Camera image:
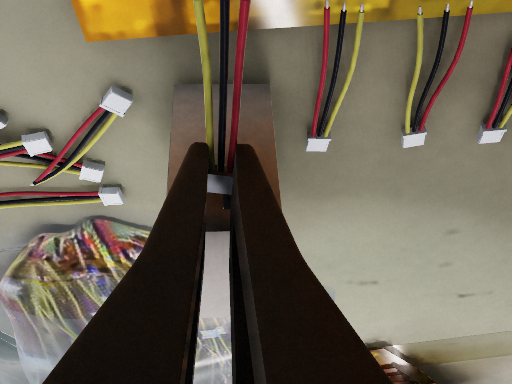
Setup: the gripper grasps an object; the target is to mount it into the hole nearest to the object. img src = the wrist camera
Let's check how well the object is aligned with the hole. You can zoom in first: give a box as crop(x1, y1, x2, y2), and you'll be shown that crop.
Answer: crop(110, 60, 290, 240)
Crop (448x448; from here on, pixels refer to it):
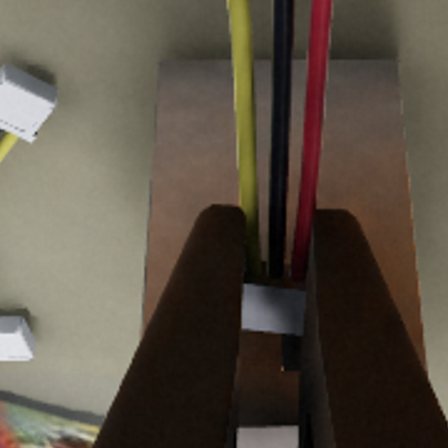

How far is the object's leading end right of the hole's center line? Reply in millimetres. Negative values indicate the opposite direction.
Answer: -5

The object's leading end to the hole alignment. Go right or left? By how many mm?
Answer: right, 5 mm

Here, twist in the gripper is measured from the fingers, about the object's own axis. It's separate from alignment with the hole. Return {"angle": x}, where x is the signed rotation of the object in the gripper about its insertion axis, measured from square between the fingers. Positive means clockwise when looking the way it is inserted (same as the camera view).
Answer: {"angle": 5}

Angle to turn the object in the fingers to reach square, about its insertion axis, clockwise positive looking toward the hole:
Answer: -5°

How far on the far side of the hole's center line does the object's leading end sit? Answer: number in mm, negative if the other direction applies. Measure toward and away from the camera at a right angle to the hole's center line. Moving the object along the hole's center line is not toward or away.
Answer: -1

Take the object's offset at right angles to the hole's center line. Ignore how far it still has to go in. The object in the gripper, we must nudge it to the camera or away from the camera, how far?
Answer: Away from the camera, 1 mm.

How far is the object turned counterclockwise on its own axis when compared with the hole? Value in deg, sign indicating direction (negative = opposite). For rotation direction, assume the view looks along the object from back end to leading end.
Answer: -7

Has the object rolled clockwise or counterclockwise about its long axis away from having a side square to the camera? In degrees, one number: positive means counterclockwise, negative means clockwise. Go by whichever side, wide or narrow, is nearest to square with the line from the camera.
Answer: -3

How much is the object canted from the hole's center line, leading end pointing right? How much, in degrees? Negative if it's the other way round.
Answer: -4

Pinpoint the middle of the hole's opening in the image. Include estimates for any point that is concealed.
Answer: [330, 349]

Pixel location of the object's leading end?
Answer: [272, 321]

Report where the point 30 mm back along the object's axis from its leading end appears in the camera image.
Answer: [292, 44]

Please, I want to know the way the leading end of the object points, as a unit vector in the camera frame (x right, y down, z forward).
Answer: [-0.10, 0.60, 0.80]

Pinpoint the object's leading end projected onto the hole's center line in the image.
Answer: [331, 308]

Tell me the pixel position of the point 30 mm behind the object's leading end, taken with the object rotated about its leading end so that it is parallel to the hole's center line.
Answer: [262, 44]

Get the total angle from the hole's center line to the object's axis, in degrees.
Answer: 4 degrees
